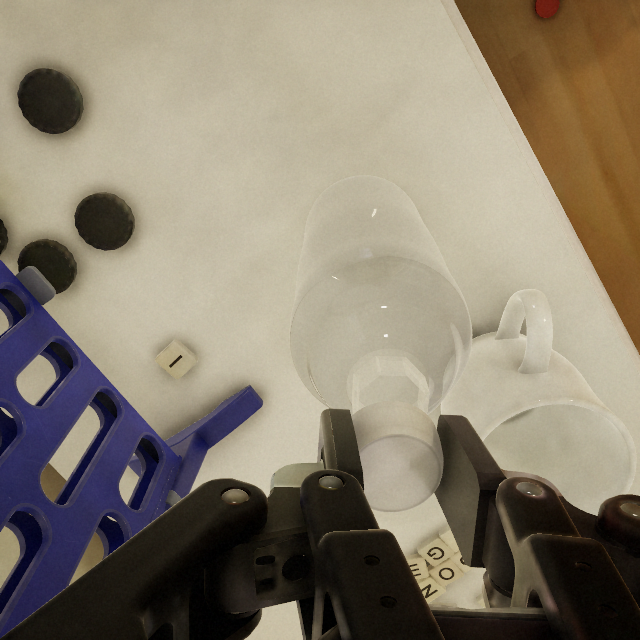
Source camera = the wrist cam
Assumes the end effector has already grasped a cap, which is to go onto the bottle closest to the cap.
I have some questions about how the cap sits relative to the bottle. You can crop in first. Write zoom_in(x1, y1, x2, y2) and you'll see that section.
zoom_in(270, 360, 440, 530)
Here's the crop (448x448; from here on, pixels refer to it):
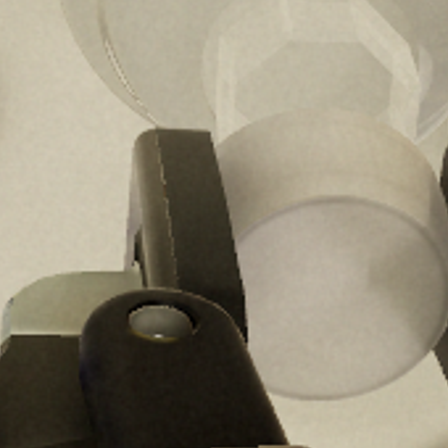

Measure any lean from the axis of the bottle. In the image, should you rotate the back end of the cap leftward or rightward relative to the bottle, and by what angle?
Leftward, 3°

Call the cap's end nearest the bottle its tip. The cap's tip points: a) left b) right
a

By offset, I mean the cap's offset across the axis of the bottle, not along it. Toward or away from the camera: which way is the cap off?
Away from the camera

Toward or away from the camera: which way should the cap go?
Toward the camera

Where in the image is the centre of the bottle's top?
[319, 117]

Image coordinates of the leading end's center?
[309, 224]

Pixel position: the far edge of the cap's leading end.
[327, 331]

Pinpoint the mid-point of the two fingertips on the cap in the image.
[315, 227]

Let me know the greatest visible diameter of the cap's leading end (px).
269 px

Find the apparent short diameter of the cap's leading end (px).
223 px

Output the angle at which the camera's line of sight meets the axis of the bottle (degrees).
31 degrees

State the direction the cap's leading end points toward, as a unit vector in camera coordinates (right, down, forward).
[-0.04, -0.39, 0.92]

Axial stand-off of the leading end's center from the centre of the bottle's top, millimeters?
9 mm

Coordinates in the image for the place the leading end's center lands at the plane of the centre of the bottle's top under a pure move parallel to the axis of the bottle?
[302, 175]
